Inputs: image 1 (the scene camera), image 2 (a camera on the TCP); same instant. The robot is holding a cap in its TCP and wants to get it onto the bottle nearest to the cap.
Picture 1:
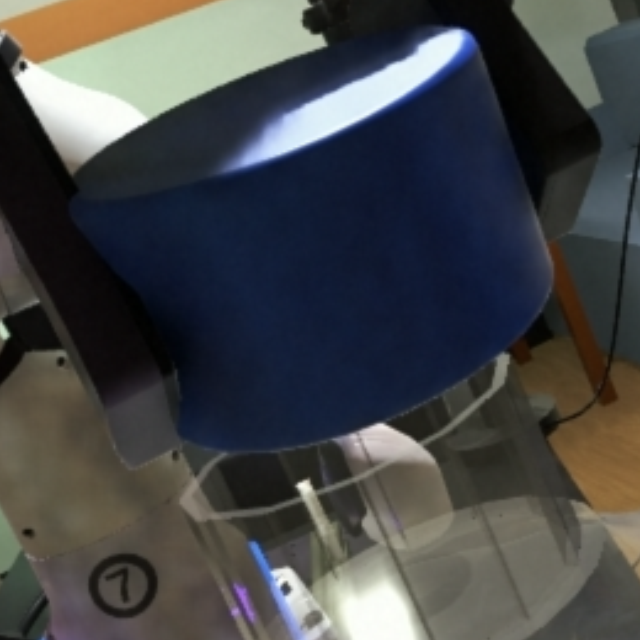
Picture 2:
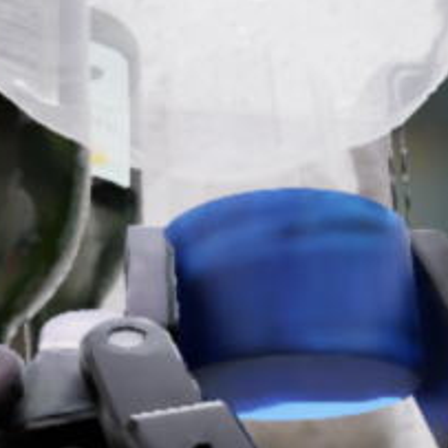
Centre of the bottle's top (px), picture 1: (346, 426)
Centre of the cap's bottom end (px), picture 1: (363, 339)
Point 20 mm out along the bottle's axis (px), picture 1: (267, 248)
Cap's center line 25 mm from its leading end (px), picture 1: (269, 117)
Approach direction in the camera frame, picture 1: [0.37, 0.91, 0.20]
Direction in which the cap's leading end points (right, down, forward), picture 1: [0.32, 0.87, 0.37]
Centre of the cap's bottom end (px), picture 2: (280, 239)
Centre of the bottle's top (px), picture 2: (244, 207)
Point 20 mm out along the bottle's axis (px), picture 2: (255, 307)
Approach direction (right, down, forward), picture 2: [-0.03, -0.81, 0.58]
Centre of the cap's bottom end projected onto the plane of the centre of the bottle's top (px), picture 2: (276, 204)
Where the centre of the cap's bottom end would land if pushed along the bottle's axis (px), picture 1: (390, 401)
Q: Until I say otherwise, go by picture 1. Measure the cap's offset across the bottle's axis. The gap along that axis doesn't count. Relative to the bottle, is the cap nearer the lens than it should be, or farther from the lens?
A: Farther
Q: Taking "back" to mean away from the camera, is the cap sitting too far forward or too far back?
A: too far back
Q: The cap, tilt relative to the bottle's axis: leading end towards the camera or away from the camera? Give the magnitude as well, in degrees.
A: Away, 10°
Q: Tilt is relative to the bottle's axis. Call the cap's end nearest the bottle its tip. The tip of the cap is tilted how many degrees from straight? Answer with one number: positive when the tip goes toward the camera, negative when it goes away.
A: -10°
